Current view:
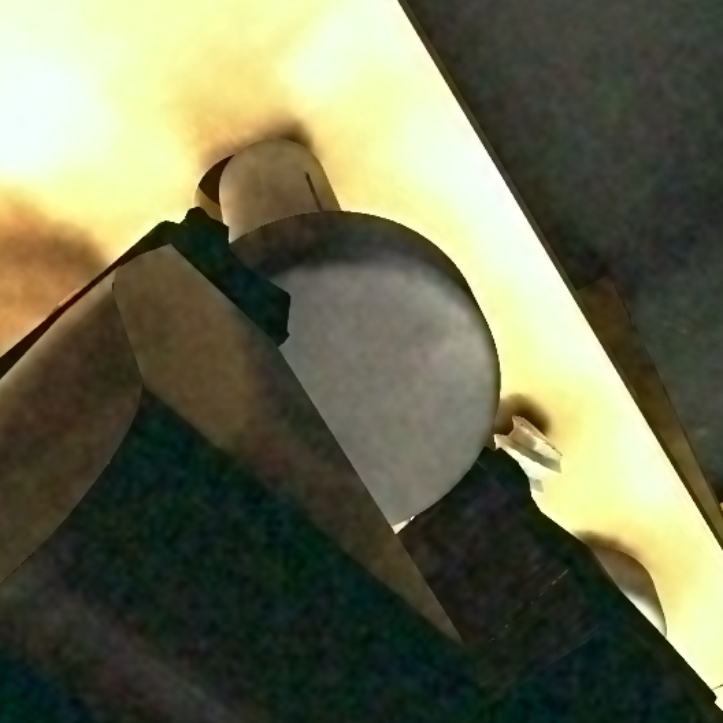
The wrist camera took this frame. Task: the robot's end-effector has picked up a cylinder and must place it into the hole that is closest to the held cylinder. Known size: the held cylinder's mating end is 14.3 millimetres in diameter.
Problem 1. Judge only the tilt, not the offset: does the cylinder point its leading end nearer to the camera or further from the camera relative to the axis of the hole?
further
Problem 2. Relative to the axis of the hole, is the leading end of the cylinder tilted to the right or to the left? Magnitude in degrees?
left, 3°
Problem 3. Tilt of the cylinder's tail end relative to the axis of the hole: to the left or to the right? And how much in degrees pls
right, 3°
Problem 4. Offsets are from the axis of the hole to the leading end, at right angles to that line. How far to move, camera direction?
3 mm away from the camera.
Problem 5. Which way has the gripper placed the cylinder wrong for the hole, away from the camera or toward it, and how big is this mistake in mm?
Toward the camera, 3 mm.
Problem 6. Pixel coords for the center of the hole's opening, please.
[255, 205]
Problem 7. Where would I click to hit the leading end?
[273, 189]
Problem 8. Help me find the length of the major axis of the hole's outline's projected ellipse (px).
124 px
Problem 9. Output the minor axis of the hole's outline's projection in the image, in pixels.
106 px
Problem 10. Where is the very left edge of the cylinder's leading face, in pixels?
[218, 197]
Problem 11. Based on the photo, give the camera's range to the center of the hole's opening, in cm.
18.2 cm
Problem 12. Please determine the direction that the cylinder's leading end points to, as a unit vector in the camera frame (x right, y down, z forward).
[-0.18, -0.49, 0.85]
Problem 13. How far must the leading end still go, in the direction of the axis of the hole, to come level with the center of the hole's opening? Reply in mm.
2 mm
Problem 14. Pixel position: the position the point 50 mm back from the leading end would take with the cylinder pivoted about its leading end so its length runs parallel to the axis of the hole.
[308, 442]
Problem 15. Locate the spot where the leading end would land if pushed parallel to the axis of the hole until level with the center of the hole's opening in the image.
[272, 182]
